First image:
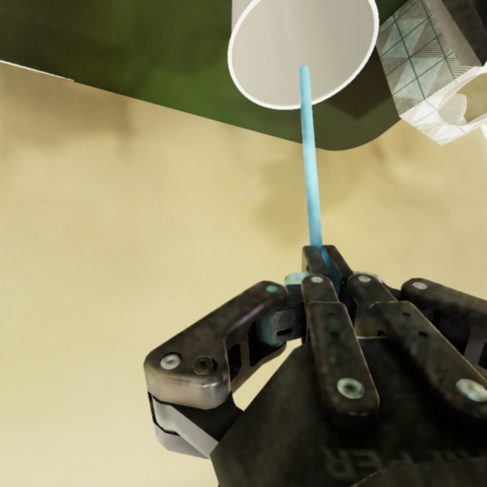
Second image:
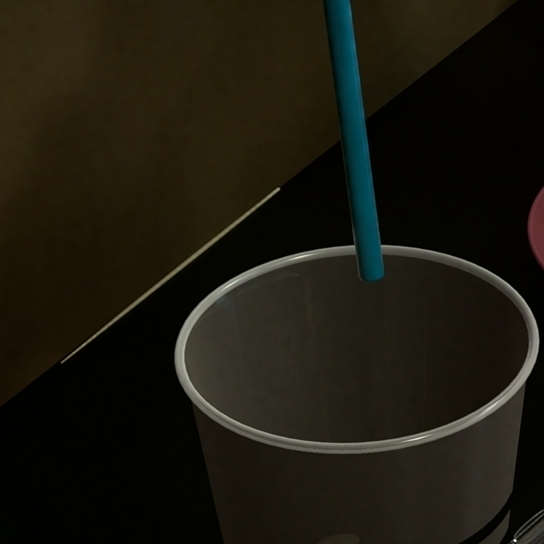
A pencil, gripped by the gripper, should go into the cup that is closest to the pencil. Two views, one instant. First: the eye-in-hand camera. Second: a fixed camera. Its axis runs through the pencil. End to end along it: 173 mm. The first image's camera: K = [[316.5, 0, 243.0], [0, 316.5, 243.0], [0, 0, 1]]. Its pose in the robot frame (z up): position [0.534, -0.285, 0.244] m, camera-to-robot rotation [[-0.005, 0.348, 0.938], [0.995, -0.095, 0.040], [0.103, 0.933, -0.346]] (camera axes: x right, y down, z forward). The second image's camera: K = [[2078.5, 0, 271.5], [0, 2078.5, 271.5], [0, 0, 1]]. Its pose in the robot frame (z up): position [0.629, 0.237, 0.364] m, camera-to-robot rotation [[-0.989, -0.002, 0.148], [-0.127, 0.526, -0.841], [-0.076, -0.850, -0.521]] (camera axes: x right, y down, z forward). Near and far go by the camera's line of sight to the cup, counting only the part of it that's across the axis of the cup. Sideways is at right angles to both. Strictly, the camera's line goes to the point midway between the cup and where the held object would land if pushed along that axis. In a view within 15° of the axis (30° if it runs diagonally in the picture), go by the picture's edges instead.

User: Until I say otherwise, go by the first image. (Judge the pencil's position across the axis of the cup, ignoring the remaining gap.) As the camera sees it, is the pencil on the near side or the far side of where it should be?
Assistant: the near side
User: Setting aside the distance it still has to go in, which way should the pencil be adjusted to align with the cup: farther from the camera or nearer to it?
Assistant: Farther
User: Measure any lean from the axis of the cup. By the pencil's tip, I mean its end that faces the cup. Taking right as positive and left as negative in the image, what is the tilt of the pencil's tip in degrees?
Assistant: 7°
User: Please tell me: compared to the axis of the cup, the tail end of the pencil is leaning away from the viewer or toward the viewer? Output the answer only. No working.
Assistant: away
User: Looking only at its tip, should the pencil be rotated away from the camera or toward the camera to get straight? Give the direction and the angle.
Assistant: Away from the camera, 2°
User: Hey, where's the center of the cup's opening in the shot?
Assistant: x=301, y=55
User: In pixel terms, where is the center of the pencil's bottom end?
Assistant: x=303, y=68
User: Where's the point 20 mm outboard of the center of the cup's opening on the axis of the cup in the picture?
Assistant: x=306, y=78
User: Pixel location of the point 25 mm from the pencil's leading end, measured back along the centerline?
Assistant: x=305, y=101
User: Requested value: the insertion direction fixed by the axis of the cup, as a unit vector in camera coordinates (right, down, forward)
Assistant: [-0.10, -0.93, 0.35]
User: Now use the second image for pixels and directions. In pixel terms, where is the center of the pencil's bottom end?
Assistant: x=372, y=277
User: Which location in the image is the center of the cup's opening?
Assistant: x=355, y=338
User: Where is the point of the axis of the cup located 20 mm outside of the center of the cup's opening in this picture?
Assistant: x=351, y=274
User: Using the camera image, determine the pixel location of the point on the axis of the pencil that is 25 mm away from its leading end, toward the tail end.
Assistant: x=360, y=192
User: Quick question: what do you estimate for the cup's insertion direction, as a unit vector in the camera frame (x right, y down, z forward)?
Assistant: [0.08, 0.85, 0.52]
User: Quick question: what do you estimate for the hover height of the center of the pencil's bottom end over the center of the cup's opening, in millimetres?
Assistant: 17.5
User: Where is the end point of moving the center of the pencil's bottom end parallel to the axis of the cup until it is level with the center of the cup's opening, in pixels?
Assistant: x=375, y=333
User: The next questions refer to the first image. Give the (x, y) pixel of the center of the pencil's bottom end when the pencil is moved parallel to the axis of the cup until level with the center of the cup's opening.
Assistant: x=298, y=48
